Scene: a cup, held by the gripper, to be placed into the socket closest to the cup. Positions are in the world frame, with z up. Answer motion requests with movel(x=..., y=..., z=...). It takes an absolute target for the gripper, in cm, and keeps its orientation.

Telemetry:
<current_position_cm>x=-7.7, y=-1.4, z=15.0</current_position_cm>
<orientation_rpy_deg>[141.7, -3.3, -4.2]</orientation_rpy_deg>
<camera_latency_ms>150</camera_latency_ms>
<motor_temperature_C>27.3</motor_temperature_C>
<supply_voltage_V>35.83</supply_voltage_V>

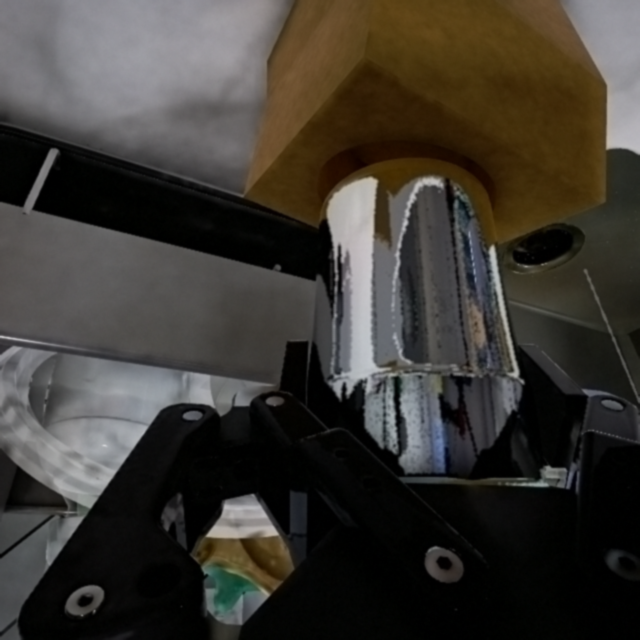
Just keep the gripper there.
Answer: movel(x=-7.7, y=-1.4, z=15.0)
